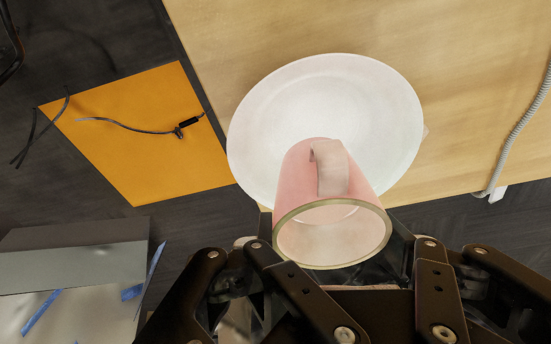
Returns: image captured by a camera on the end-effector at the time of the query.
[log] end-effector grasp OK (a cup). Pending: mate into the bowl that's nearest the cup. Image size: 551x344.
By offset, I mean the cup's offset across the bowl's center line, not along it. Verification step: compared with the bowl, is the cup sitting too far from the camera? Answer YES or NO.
NO

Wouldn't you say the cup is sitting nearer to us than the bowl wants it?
Yes

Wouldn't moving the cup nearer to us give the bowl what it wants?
No

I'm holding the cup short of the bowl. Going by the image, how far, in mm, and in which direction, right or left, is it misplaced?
8 mm, left

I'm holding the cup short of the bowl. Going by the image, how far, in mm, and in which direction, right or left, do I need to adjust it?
8 mm, right
